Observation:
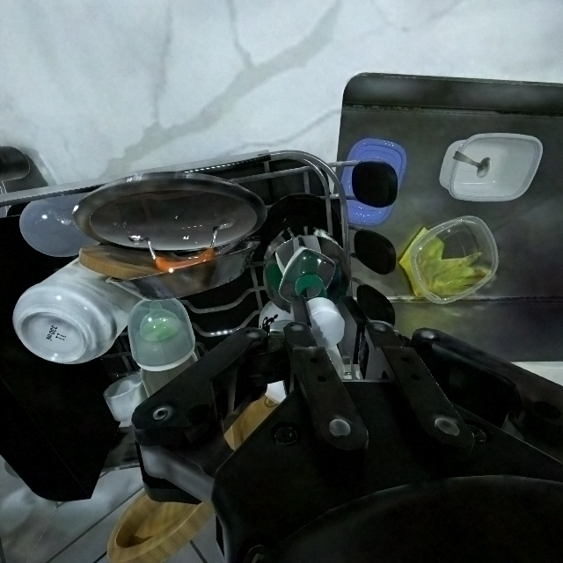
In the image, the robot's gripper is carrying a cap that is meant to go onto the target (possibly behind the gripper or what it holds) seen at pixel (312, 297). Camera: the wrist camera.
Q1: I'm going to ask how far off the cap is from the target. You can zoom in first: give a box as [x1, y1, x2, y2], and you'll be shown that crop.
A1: [260, 250, 370, 360]
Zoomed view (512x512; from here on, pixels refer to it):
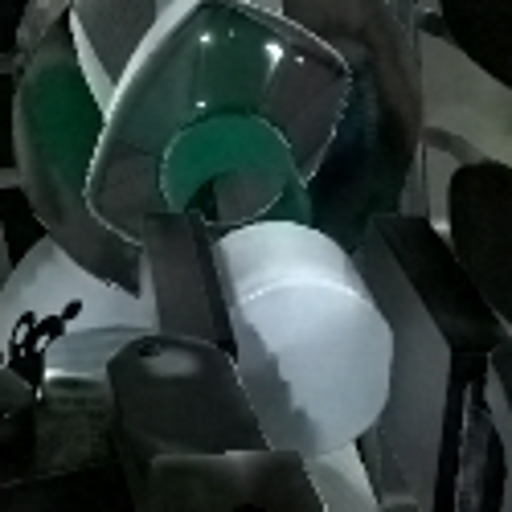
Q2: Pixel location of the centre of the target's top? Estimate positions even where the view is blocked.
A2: (244, 223)
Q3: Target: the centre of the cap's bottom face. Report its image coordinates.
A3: (270, 307)
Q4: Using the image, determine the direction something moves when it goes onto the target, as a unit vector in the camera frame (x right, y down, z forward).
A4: [-0.06, -0.43, 0.90]
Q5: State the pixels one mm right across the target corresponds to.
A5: 6.9
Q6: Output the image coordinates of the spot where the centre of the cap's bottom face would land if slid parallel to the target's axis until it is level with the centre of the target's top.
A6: (238, 205)
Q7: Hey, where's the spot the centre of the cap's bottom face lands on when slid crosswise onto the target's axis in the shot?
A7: (277, 327)
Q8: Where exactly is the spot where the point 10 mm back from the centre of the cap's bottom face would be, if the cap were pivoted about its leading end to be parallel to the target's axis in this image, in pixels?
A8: (284, 352)
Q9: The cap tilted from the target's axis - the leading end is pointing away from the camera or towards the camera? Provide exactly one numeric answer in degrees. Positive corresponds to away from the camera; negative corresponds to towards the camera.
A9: 7.6
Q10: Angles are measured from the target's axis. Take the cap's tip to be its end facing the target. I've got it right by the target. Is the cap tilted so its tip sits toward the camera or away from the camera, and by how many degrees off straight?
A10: Tip away from the camera, 7.6°
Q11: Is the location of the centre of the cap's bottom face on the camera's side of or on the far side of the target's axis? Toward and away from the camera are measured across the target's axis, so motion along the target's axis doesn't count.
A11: camera's side
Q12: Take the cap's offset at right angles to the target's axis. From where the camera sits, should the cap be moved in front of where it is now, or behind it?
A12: behind
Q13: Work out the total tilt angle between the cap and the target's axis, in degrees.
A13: 8.0
